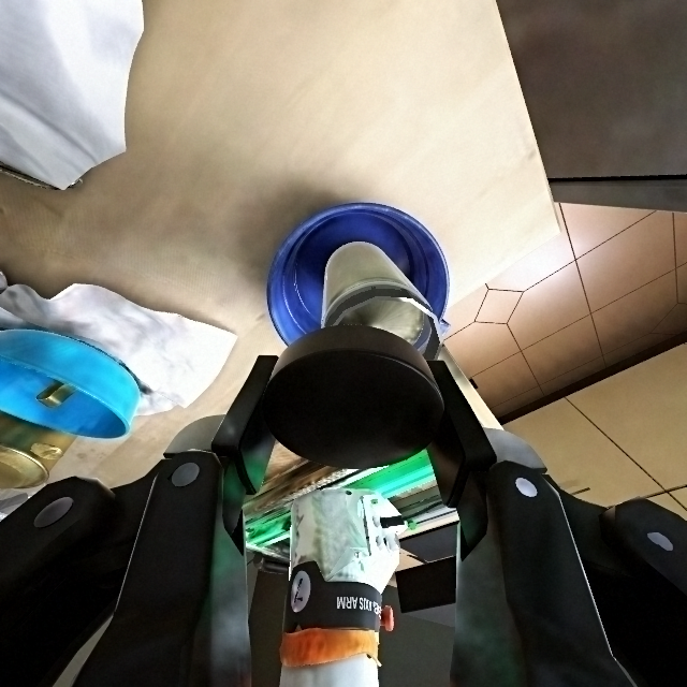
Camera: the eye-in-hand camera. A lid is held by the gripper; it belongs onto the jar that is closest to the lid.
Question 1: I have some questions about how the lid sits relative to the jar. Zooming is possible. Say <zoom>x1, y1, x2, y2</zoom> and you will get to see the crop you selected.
<zoom>130, 210, 490, 570</zoom>
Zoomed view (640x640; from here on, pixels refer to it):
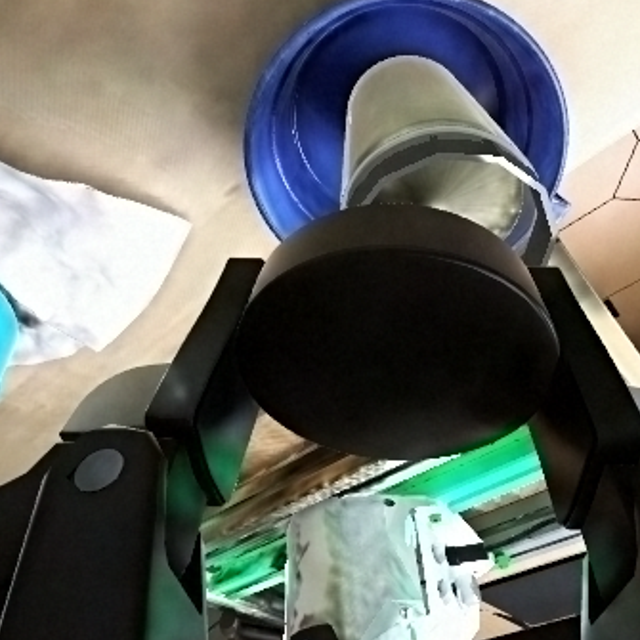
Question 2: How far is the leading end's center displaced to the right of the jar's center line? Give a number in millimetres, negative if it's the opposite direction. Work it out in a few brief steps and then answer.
Leading end at (394, 321), jar at (450, 251)
Gap along the axis ≈ 17.0 mm
Pushed straight on, it lands at (390, 265)
Its miss has a component of 61.2 px to the left
Scale that way ≈ 4.59 px/mm
Offset = 61.2 / 4.59 = 13.3 mm
Final answer: -13.3
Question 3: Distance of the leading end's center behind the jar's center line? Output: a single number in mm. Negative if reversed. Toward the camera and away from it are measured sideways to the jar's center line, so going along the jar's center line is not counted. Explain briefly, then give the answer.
Leading end at (394, 321), jar at (450, 251)
Gap along the axis ≈ 17.0 mm
Pushed straight on, it lands at (390, 265)
Its miss has a component of 4.0 px away from the viewer
Scale that way ≈ 3.66 px/mm
Offset = 4.0 / 3.66 = 1.1 mm
Final answer: 1.1
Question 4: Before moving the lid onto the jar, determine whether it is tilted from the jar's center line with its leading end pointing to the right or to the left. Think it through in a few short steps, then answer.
Leading end at (394, 321)
10 mm back along its center line: (395, 363)
If it were straight, that would be at (398, 363)
The difference has a component of 3.0 px to the left
At about 5.93 px/mm, that's 3.0 / 5.93 = 0.5 mm
Its rear end leans asin(0.5 / 10) = 3° that way, so its leading end points to the right
Final answer: Right
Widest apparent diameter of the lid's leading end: 282 px
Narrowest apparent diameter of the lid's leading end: 204 px
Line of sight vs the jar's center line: 37 deg
